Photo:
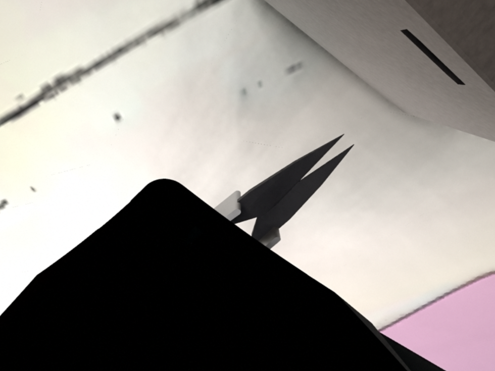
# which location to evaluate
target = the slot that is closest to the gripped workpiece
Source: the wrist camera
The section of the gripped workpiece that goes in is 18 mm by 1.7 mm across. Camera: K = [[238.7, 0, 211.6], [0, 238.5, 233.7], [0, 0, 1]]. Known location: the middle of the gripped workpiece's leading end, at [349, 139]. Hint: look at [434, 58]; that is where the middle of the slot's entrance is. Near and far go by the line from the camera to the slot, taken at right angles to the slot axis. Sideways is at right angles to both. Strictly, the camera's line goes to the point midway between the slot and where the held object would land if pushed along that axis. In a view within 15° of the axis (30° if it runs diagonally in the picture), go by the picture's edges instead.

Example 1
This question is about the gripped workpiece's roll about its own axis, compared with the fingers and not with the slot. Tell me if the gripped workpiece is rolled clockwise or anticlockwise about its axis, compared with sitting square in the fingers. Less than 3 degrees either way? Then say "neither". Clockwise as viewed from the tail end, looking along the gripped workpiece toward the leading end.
Clockwise
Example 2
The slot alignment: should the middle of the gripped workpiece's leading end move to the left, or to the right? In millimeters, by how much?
Right, 2 mm
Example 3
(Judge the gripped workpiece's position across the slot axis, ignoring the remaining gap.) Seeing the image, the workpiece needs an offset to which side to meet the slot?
The right
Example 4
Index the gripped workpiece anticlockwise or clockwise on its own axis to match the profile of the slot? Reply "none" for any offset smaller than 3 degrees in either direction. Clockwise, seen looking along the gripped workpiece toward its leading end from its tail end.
Anticlockwise
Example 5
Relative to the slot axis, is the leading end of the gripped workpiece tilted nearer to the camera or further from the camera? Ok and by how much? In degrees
Nearer, 1.1 degrees
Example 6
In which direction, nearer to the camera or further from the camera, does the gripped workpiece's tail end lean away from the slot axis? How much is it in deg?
Further, 1.1 degrees
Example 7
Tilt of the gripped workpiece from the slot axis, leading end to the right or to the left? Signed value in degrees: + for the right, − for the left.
11.6
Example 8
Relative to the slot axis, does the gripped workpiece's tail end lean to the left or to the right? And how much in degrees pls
Left, 11.6 degrees
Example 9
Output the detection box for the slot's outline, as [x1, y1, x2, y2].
[401, 29, 464, 84]
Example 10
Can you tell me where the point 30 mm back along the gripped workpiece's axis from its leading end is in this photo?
[261, 212]
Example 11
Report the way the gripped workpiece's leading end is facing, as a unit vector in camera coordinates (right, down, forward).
[0.60, -0.55, -0.58]
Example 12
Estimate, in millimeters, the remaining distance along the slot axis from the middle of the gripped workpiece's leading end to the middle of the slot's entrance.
19 mm
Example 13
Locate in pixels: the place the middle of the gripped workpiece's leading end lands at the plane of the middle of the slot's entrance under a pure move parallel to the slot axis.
[423, 52]
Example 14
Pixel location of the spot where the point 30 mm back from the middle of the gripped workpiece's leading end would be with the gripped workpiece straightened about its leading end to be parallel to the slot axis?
[274, 226]
